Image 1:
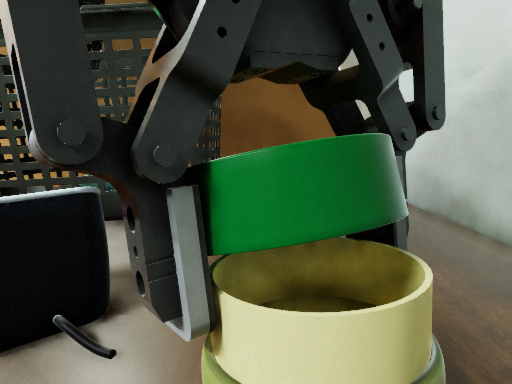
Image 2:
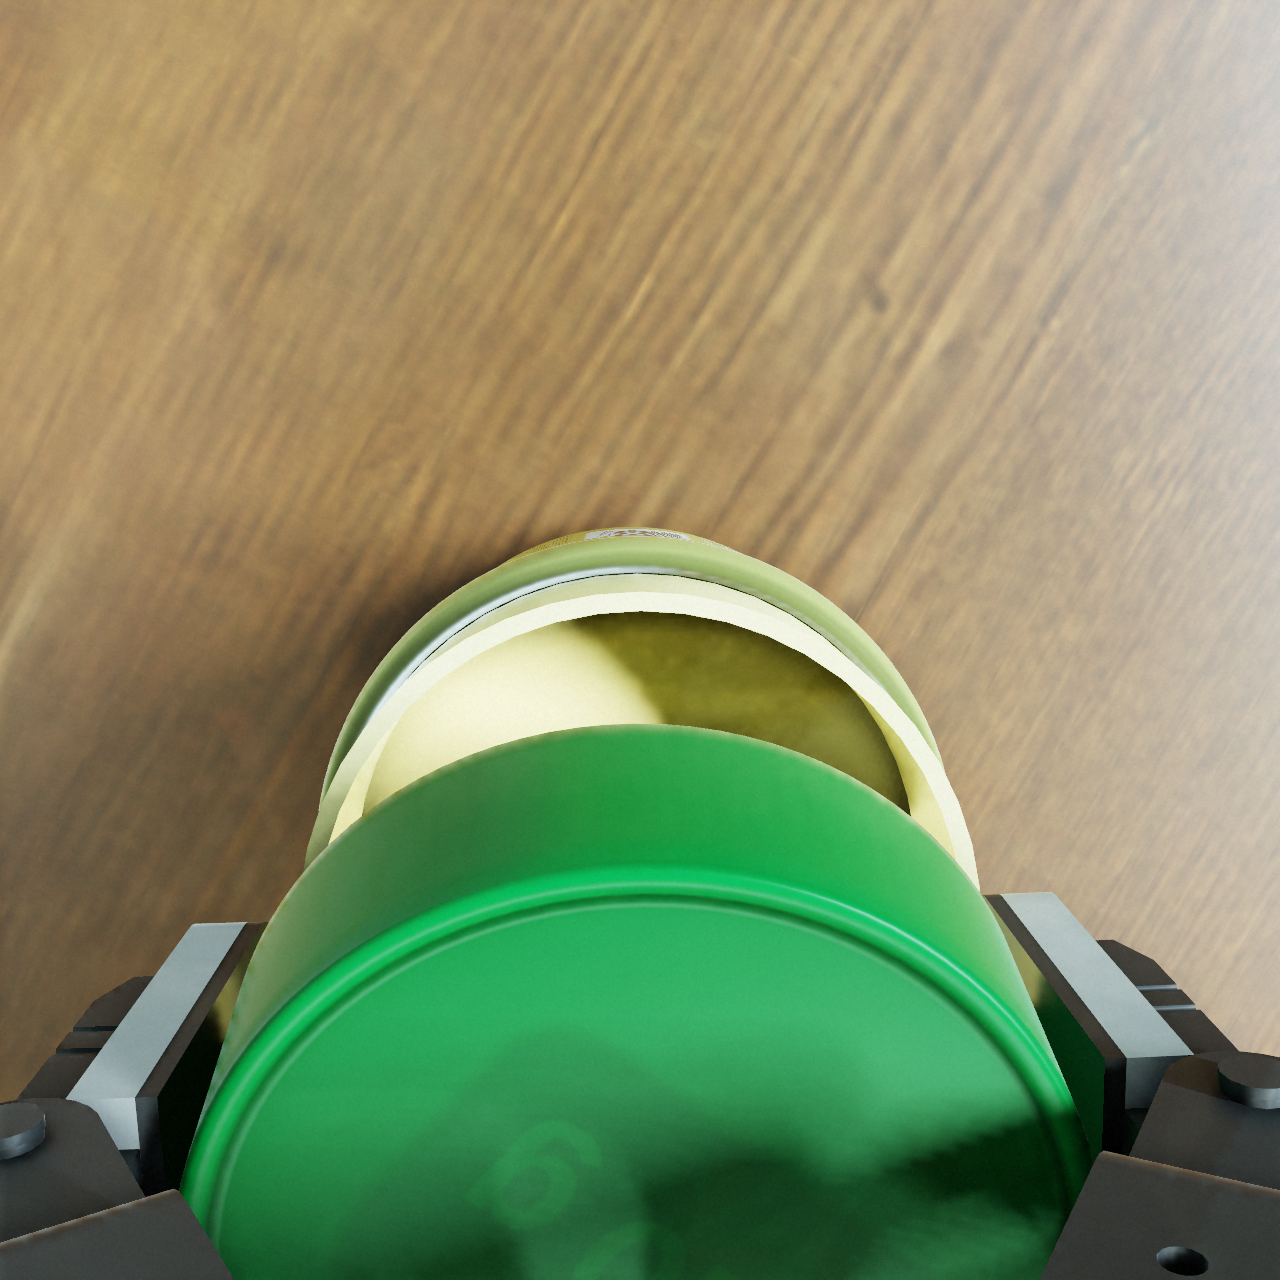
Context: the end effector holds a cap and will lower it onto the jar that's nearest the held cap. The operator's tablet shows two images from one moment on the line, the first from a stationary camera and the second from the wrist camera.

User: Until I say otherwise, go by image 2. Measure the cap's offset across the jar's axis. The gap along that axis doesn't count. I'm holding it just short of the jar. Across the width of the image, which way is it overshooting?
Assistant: To the left.
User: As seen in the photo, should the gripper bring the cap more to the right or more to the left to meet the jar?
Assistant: It should bring it more to the right.
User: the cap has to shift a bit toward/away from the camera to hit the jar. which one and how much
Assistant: toward, 12 mm
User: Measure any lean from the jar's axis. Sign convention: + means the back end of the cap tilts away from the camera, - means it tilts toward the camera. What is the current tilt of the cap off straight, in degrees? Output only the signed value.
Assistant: +12
